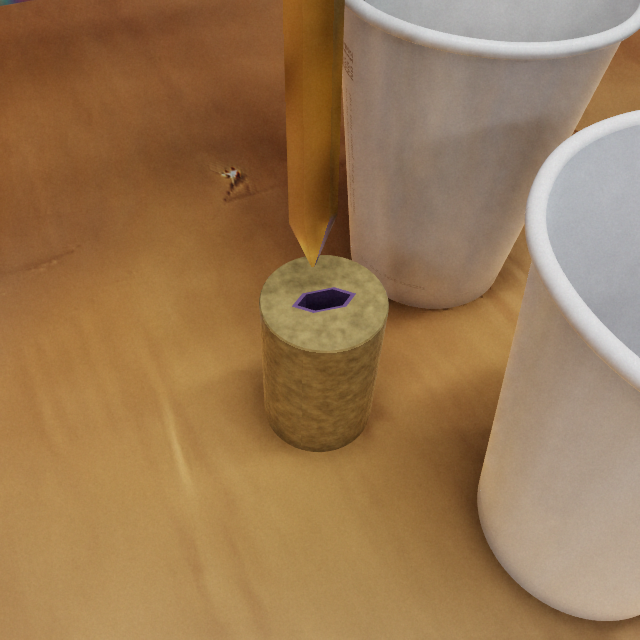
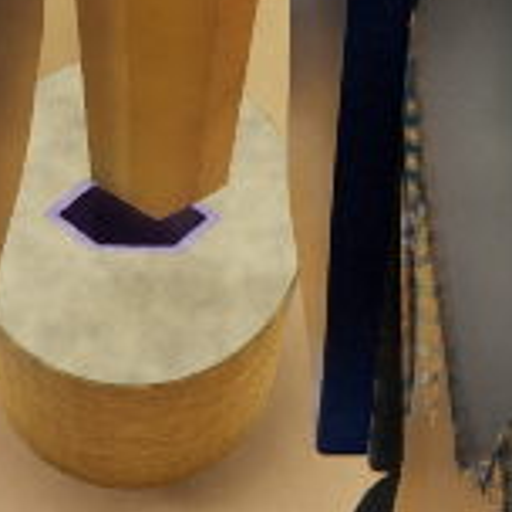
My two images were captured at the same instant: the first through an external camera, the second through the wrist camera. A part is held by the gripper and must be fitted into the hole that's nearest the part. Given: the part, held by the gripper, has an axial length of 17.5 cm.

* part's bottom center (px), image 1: (313, 266)
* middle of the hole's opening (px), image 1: (324, 299)
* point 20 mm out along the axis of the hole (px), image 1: (327, 246)
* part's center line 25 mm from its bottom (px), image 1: (313, 184)
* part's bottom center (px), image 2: (157, 218)
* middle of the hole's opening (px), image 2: (132, 216)
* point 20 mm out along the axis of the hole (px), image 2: (133, 151)
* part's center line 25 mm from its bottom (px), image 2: (160, 159)
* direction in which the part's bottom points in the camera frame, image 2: [-0.01, 0.18, 0.98]
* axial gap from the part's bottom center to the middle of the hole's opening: 10.1 mm
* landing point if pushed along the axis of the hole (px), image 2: (156, 248)
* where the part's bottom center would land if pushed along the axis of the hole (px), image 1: (312, 292)
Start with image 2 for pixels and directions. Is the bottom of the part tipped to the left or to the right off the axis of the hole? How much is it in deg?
0.1 deg right
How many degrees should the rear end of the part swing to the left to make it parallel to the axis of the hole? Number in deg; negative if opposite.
-0.1
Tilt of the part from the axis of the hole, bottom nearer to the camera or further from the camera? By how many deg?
5.6 deg further
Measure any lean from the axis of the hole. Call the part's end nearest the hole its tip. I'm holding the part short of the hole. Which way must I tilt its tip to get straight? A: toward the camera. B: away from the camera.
A
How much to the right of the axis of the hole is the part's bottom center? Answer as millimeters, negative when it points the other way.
2.5
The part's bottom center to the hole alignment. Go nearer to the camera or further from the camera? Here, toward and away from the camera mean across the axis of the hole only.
further
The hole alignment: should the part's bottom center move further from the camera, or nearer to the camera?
further
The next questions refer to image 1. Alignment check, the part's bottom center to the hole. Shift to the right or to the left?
right
